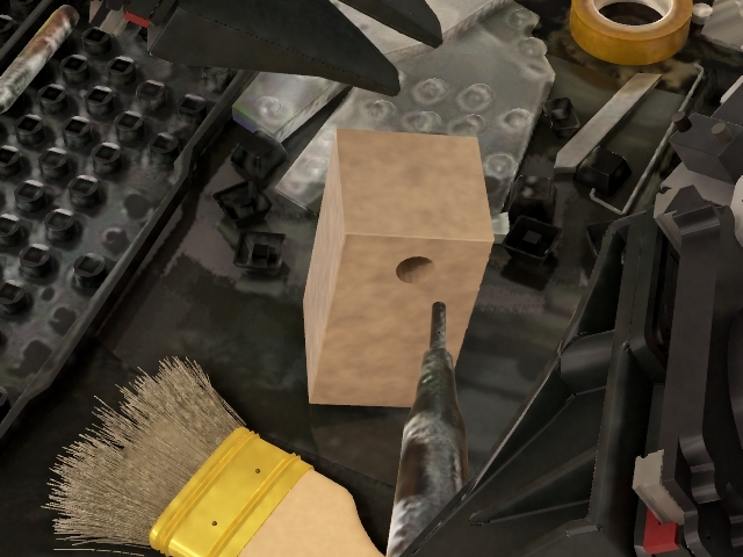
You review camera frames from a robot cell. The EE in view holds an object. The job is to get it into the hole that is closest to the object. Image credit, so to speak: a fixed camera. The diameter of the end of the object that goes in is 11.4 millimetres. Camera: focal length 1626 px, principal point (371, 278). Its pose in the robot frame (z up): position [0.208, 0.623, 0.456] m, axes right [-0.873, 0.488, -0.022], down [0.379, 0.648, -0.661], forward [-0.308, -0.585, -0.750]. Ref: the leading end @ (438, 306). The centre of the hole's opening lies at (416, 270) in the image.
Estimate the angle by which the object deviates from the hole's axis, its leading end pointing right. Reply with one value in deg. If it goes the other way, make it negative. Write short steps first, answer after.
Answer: Leading end at (438, 306)
50 mm back along its center line: (435, 424)
If it were straight, that would be at (456, 437)
The difference has a component of 18.9 px left
At about 3.47 px/mm, that's 18.9 / 3.47 = 5.4 mm
Its rear end leans asin(5.4 / 50) = 6° that way, so its leading end points right
=> 6
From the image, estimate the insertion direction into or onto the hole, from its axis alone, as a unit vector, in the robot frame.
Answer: [-0.42, -0.91, 0.00]
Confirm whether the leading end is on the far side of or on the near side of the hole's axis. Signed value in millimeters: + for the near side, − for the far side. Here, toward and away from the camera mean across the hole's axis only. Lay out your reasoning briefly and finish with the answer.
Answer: Leading end at (438, 306), hole at (416, 270)
Gap along the axis ≈ 14.6 mm
Pushed straight in, it lands at (434, 271)
Its miss has a component of 3.9 px to the far side
Scale that way ≈ 2.09 px/mm
Offset = 3.9 / 2.09 = 1.9 mm
=> -1.9
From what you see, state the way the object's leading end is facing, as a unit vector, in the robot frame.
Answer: [-0.53, -0.84, -0.13]
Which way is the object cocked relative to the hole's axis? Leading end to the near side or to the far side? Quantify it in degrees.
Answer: 8° to the far side
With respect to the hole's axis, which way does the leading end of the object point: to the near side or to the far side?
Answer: Far side
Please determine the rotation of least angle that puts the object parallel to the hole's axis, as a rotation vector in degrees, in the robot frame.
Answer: [-7, 3, 7]
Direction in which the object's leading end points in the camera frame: [0.05, -0.66, 0.75]
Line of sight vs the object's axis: 42°
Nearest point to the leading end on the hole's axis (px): (420, 305)
